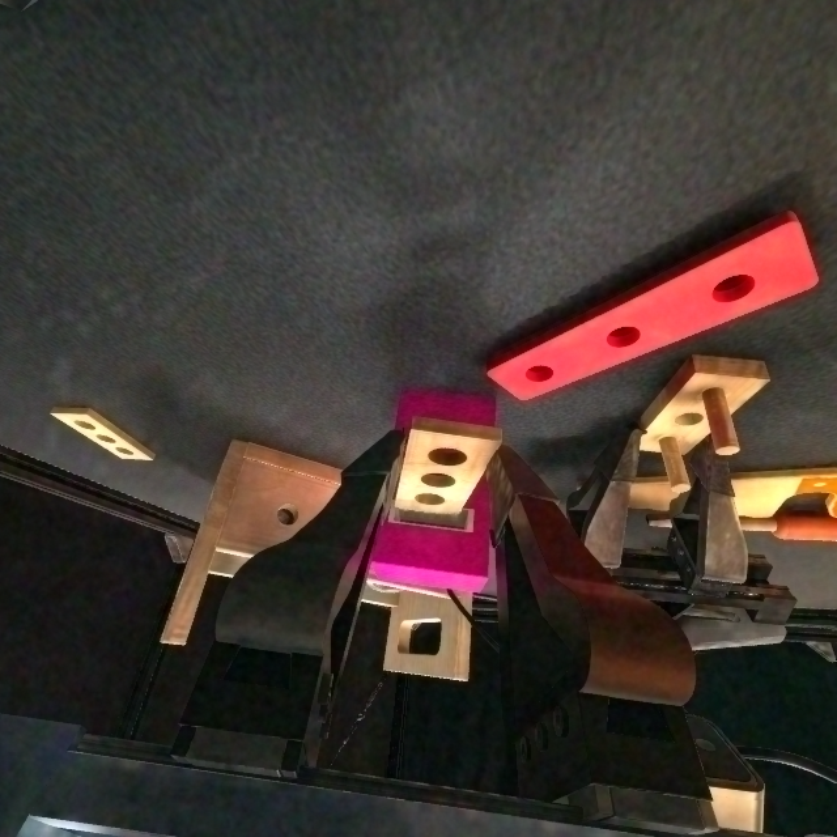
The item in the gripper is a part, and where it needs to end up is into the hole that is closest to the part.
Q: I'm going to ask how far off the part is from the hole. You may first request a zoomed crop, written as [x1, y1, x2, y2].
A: [310, 370, 500, 560]
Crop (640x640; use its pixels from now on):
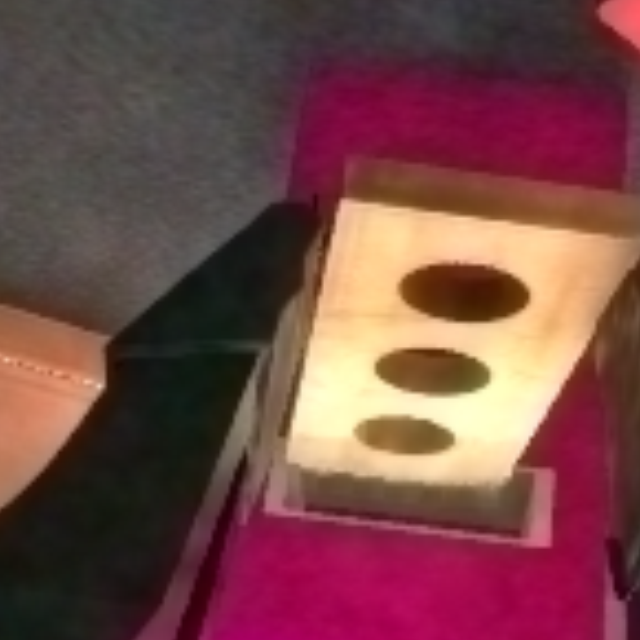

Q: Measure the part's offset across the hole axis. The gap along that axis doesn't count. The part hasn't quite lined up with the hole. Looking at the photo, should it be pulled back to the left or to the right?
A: It should be pulled back to the right.

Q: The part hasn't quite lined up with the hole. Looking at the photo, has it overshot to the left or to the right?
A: It has overshot to the left.

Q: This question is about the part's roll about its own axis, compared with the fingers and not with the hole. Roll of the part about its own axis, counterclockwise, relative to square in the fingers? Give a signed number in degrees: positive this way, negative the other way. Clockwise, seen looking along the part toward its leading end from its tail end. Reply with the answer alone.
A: +1

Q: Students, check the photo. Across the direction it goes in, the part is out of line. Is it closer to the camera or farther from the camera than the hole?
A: Farther

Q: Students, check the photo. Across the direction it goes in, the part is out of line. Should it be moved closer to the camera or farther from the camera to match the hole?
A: Closer

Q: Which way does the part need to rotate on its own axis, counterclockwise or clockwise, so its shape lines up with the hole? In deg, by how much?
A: 2° clockwise

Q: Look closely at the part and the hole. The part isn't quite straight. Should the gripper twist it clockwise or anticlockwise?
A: clockwise

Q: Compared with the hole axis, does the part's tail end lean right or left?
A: right

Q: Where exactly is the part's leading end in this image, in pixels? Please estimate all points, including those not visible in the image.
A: [393, 457]

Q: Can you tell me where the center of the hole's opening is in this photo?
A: [409, 491]

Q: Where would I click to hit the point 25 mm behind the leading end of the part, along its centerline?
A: [422, 383]

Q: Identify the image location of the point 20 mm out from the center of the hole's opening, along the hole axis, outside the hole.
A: [410, 438]

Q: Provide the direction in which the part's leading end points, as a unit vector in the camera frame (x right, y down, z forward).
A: [-0.12, 0.52, 0.85]

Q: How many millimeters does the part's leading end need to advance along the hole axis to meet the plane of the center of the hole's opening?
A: 2 mm

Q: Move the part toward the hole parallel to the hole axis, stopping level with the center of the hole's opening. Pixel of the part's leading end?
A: [393, 462]

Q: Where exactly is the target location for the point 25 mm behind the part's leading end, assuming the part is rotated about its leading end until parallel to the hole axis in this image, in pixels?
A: [392, 385]
